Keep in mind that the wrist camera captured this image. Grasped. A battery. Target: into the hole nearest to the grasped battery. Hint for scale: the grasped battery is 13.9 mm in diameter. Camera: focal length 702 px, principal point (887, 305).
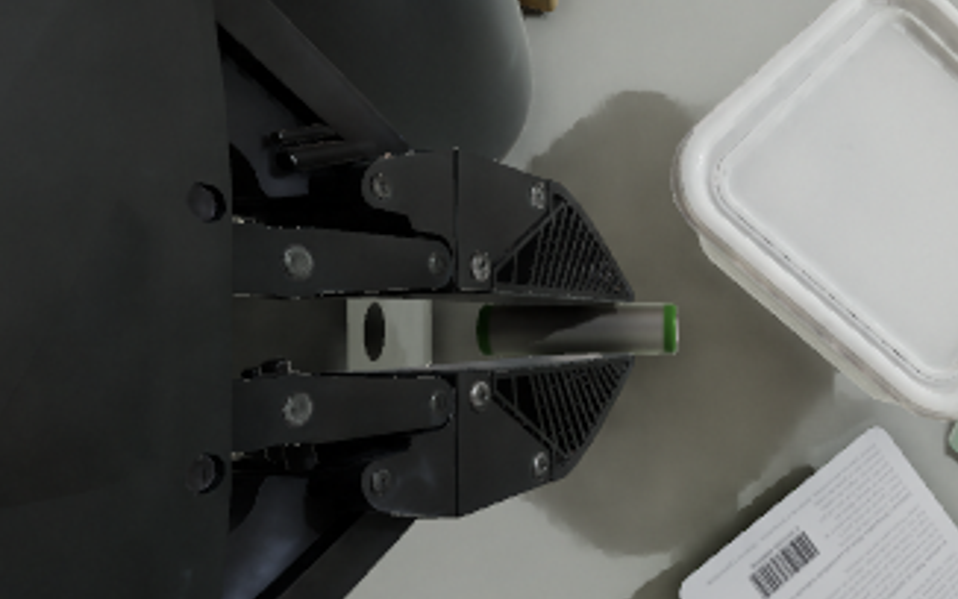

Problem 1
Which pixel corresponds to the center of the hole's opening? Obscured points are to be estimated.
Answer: (374, 331)

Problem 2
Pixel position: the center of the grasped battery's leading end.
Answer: (478, 330)

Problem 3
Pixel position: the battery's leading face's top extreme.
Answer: (479, 304)

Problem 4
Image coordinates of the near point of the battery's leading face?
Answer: (470, 330)

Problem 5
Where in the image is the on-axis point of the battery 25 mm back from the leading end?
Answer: (581, 329)

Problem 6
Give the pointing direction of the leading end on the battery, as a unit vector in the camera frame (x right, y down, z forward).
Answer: [-0.97, 0.00, -0.26]

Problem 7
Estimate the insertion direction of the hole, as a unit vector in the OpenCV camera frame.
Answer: [-0.94, -0.01, -0.33]

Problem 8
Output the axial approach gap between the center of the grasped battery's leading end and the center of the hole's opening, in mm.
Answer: 21.7

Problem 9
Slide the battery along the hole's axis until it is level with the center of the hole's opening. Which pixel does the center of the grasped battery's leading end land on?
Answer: (381, 330)

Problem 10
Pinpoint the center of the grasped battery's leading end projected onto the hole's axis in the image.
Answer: (474, 331)

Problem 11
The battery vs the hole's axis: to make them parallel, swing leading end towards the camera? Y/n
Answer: Yes

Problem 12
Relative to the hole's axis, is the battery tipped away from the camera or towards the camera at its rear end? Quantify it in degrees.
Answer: 4 deg towards

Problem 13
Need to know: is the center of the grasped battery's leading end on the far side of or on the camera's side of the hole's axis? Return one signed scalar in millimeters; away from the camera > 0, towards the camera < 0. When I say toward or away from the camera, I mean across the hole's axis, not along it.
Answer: 4.9

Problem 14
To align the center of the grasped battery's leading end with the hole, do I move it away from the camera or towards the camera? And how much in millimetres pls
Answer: 4.9 mm towards
